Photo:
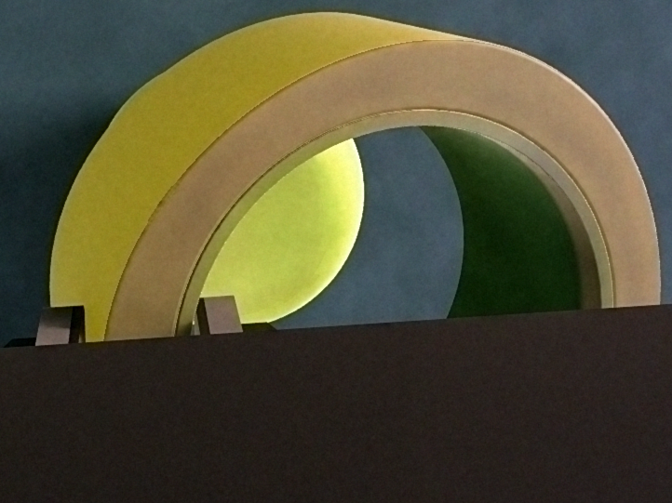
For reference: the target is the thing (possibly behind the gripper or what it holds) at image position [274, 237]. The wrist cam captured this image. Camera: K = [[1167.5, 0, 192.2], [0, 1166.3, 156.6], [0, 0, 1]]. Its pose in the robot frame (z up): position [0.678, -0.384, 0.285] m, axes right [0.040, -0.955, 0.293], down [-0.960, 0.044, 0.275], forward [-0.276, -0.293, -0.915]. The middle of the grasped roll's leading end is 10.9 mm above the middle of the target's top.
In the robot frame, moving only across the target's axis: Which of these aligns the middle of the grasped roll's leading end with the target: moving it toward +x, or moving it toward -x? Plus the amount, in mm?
+x, 1 mm

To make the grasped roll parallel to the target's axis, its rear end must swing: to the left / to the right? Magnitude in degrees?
right, 1.1°

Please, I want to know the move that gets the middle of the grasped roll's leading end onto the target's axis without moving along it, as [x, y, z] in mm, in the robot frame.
[1.4, 1.4, 0.0]
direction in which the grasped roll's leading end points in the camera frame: [-0.27, -0.20, 0.94]
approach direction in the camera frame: [-0.29, -0.28, 0.92]
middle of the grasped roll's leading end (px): (299, 261)

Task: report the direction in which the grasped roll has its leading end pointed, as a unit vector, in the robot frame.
[-0.08, -0.02, -1.00]

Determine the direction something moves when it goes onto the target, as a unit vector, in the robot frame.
[0.00, 0.00, -1.00]

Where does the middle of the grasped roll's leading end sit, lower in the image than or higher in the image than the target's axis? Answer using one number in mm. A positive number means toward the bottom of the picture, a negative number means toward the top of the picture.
1

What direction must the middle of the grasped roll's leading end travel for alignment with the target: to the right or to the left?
left

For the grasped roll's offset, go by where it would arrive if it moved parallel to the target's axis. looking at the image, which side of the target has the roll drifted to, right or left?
right

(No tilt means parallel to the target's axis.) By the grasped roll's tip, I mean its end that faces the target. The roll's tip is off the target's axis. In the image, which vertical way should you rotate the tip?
Up

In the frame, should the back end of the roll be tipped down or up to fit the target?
down
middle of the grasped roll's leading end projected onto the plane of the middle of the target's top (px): (280, 243)

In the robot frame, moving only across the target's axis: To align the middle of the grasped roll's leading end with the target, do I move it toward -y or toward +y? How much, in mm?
+y, 1 mm
